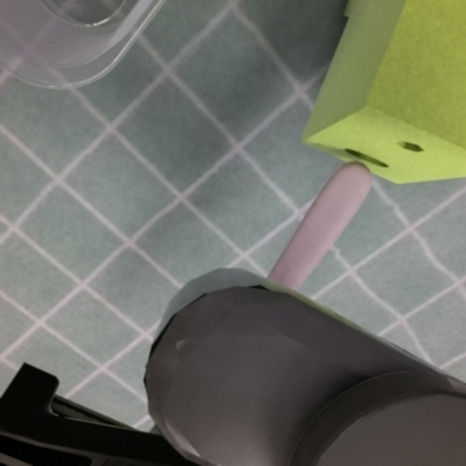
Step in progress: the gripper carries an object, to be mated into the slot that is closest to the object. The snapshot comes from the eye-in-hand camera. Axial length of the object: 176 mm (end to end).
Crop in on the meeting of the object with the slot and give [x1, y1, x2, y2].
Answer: [260, 130, 440, 310]
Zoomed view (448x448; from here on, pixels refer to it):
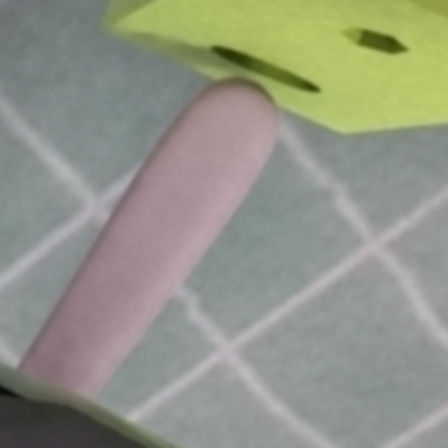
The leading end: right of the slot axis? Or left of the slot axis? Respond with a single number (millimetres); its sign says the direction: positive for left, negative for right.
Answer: 0.1
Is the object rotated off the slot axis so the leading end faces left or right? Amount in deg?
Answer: Right, 14°
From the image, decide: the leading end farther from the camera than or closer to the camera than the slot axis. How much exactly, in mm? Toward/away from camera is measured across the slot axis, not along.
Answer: Closer, 0.2 mm
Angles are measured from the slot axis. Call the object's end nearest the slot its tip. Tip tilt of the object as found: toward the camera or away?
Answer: As found, the tip is tilted 15° toward the camera.
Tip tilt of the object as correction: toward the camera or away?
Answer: As correction, the tip should be tilted 15° away from the camera.
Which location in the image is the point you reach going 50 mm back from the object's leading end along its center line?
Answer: (78, 340)
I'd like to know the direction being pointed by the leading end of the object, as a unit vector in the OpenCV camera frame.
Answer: [0.51, -0.80, -0.31]
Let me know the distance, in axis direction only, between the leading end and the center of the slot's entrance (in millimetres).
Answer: 2.4 mm
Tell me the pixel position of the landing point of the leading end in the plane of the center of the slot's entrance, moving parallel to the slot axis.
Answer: (265, 68)
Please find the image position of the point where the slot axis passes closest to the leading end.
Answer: (259, 84)
